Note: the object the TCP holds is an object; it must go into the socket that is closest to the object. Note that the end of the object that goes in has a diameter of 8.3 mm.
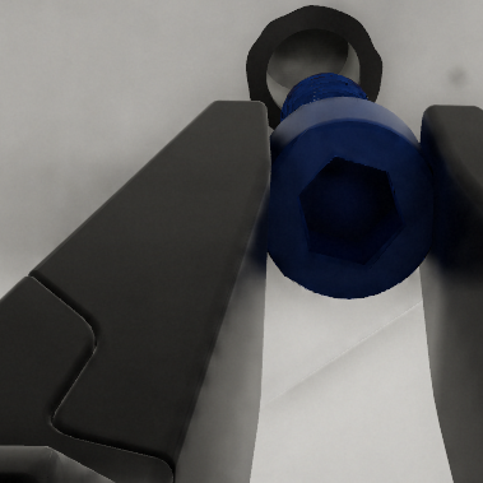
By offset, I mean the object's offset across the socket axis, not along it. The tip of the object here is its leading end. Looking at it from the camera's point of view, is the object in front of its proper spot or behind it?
behind
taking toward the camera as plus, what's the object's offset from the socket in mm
-3 mm
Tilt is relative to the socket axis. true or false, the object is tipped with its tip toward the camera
false
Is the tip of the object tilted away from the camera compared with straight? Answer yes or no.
yes
